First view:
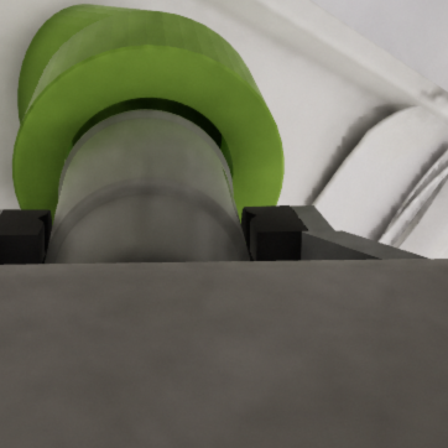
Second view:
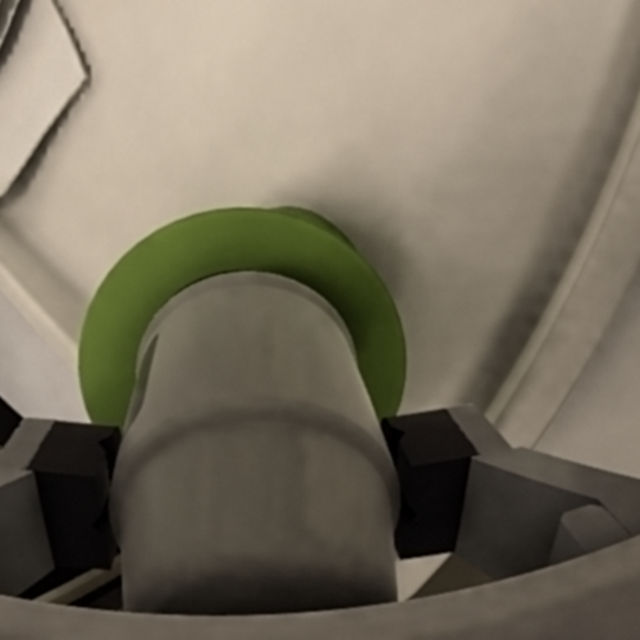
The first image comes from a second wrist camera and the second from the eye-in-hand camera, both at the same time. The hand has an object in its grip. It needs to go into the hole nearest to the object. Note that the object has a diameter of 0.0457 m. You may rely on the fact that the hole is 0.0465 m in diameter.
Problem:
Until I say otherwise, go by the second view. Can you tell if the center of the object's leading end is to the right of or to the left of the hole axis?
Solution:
Right
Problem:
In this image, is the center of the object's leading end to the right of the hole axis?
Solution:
Yes
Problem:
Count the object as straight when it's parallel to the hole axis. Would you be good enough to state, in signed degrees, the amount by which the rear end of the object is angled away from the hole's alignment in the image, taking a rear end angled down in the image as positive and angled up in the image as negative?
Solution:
+12°
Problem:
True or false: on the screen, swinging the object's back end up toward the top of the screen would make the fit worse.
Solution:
False
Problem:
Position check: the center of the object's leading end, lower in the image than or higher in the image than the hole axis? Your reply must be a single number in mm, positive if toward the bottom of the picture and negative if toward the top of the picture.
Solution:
-1.4
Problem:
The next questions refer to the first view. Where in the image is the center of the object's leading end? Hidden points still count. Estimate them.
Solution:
(145,193)
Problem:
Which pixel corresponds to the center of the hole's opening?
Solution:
(148,176)
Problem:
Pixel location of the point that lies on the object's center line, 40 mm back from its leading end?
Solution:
(147,256)
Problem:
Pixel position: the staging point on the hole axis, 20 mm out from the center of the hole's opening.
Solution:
(149,215)
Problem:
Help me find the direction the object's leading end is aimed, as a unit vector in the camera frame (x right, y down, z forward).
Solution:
[0.00, -0.16, 0.99]
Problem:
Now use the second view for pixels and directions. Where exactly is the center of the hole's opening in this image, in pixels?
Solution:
(242,372)
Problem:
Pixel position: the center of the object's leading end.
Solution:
(246,373)
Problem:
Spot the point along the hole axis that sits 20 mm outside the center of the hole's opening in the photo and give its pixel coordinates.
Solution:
(243,395)
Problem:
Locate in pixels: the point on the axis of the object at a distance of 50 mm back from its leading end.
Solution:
(255,522)
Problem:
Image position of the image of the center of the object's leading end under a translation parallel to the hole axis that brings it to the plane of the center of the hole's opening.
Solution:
(246,366)
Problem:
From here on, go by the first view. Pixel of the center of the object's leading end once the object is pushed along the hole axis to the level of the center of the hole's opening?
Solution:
(145,180)
